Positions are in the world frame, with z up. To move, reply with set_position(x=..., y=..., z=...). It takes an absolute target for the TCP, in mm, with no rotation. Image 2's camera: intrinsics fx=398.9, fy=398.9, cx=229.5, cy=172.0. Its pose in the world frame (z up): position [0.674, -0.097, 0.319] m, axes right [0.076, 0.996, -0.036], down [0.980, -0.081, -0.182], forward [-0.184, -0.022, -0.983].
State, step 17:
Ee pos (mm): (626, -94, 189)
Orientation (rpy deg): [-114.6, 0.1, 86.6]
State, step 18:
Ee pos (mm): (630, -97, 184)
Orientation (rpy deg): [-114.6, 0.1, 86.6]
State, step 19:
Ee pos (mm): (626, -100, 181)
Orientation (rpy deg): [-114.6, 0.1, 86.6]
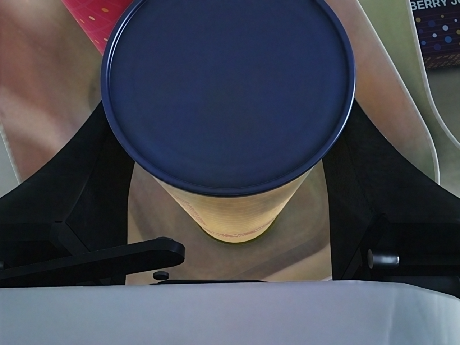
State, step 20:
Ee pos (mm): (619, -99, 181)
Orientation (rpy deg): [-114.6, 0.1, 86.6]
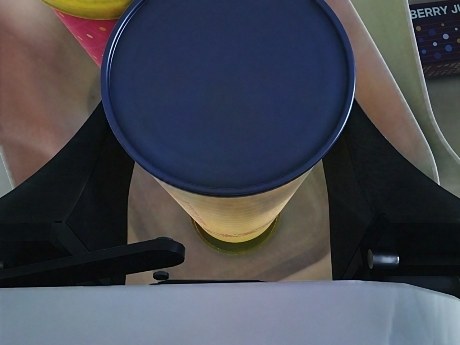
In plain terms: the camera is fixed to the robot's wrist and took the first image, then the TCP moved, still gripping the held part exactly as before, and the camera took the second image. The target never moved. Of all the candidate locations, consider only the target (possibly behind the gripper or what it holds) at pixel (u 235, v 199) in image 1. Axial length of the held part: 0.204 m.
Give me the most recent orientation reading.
[-114.6, 0.1, 86.6]
